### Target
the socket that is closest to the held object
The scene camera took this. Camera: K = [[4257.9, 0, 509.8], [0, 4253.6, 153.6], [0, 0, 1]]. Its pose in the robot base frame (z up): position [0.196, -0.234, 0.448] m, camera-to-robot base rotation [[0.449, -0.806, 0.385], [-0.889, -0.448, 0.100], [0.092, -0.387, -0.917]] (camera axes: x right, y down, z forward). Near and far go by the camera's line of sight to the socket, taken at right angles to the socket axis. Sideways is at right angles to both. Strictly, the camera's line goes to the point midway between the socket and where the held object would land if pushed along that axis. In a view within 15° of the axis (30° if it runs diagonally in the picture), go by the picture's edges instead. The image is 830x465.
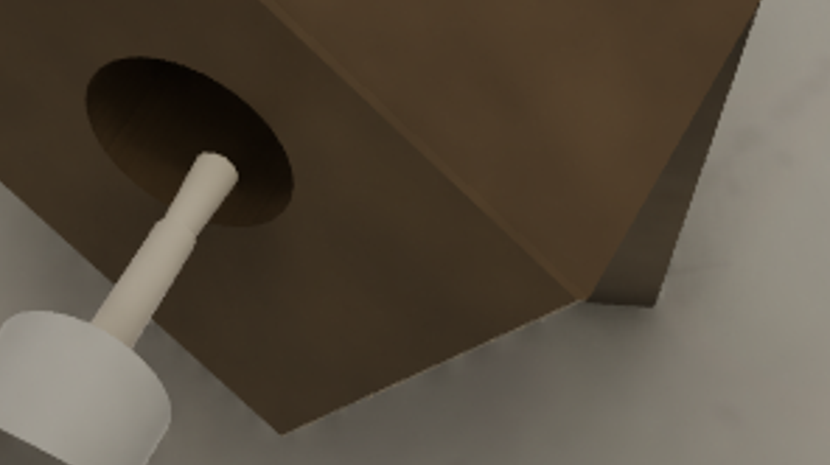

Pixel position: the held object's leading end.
(222, 160)

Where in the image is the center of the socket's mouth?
(188, 143)

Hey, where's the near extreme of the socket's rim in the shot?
(226, 87)

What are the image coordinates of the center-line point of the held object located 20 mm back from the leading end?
(112, 334)

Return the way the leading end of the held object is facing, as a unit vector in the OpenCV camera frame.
[0.40, -0.70, 0.59]

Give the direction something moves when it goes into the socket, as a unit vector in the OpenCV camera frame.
[0.42, -0.69, 0.59]

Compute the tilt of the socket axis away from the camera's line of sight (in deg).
55.7

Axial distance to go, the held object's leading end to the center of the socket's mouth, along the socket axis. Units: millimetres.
2.2 mm

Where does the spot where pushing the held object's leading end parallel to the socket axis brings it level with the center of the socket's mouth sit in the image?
(234, 142)

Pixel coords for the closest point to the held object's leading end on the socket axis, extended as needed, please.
(176, 161)

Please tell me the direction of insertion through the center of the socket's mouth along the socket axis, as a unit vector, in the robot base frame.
[0.97, 0.00, -0.24]

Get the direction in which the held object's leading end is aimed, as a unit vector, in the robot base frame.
[0.97, 0.01, -0.23]

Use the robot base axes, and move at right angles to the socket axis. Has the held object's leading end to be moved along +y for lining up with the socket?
Yes

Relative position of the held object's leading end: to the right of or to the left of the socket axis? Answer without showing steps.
Right

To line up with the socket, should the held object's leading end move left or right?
Left

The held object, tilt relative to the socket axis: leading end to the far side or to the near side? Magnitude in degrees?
0.3° to the near side

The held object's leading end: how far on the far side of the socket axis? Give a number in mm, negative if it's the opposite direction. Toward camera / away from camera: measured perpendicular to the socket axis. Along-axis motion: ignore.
-3.9

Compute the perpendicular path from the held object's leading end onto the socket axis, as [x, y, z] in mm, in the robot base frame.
[-0.8, 3.9, -3.1]

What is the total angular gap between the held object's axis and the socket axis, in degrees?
1.1
